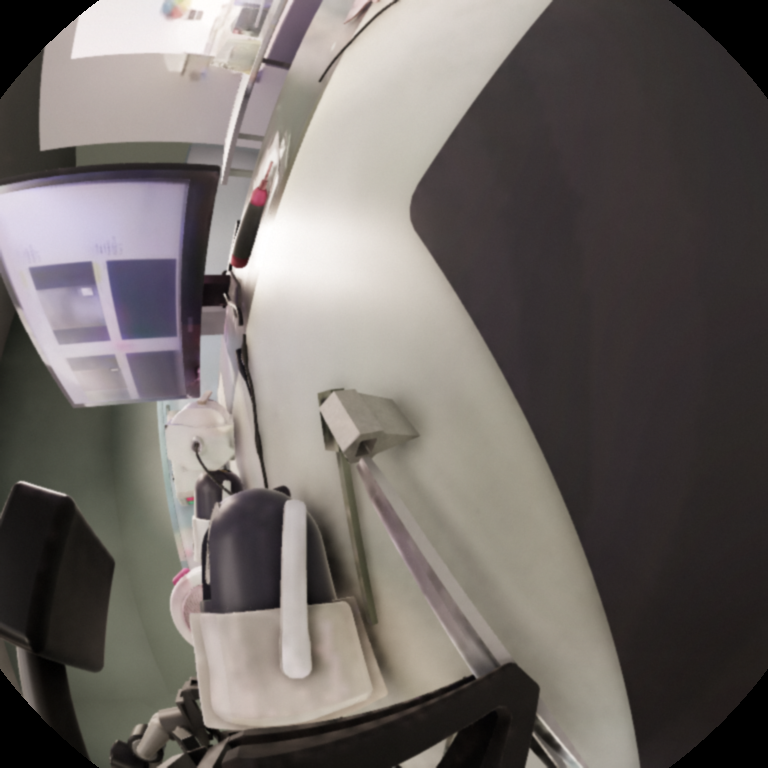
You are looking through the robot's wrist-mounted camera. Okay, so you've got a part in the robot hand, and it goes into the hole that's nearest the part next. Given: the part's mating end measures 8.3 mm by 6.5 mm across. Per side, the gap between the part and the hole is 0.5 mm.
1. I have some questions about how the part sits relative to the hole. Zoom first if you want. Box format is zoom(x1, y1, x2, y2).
zoom(330, 430, 430, 530)
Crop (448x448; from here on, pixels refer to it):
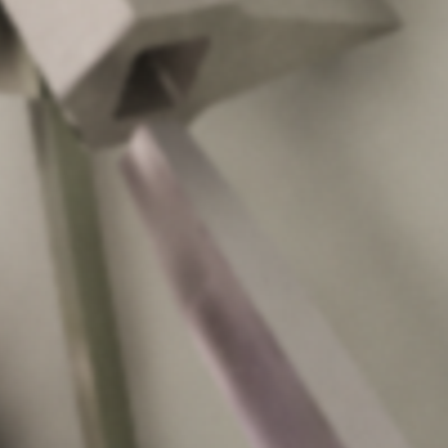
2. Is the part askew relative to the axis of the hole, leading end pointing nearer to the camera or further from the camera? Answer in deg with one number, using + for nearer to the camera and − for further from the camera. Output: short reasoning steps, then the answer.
Leading end at x=149, y=143
20 mm back along its center line: x=254, y=323
If it were straight, that would be at x=259, y=321
The difference has a component of 1.6 px nearer to the camera
At about 4.44 px/mm, that's 1.6 / 4.44 = 0.4 mm
Its rear end leans asin(0.4 / 20) = 1° that way, so its leading end points further from the camera
Answer: -1
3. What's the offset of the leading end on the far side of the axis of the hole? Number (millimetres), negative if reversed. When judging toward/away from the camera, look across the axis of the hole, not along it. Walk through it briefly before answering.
Leading end at x=149, y=143, hole at x=161, y=79
Gap along the axis ≈ 0.9 mm
Pushed straight in, it lands at x=144, y=136
Its miss has a component of 40.0 px further from the camera
Scale that way ≈ 5.85 px/mm
Offset = 40.0 / 5.85 = 6.8 mm
Answer: 6.8
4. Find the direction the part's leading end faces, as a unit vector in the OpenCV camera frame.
[-0.46, -0.61, 0.64]
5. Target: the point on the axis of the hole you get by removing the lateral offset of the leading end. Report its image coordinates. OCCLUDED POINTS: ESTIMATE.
x=166, y=87
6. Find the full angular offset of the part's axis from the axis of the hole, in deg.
2
